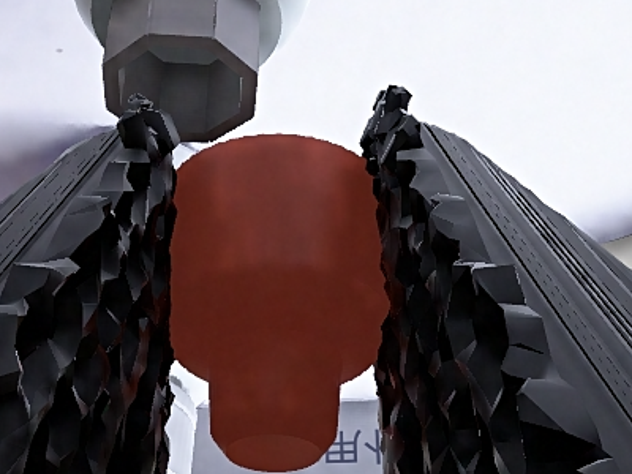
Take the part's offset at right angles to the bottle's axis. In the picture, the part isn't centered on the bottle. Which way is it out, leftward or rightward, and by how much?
Rightward, 8.9 mm
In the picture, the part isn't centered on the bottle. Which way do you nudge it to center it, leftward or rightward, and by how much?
Leftward, 8.9 mm
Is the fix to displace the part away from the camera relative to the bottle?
No
